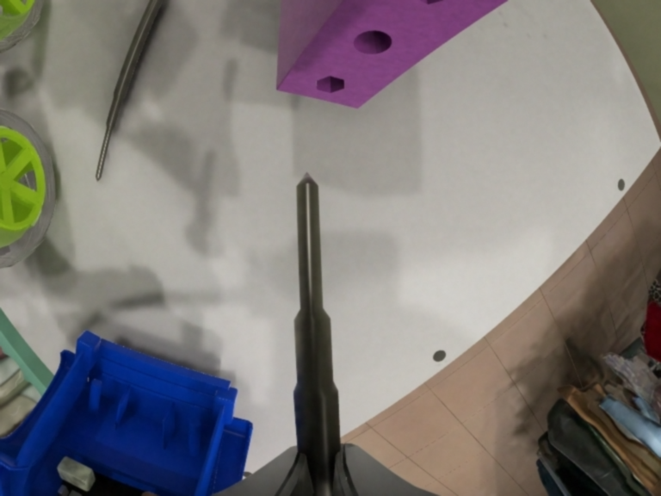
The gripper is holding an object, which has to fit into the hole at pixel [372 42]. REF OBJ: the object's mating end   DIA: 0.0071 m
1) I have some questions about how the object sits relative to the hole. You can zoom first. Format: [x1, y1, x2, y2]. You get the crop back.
[110, 0, 510, 400]
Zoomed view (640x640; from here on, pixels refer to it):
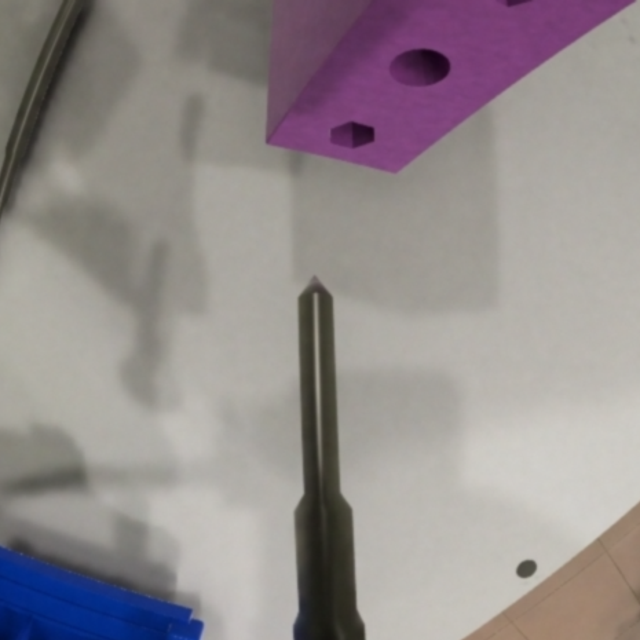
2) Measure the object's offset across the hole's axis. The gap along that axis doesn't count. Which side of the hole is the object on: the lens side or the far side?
the far side
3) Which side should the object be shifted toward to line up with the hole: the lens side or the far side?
the lens side
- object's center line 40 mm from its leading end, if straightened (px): (323, 594)
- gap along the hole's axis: 29 mm
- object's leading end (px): (314, 274)
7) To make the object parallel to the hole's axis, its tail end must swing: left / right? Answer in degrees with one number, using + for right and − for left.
-1
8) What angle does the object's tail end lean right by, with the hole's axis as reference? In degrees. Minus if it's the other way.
1
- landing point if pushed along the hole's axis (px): (313, 91)
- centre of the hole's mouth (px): (419, 68)
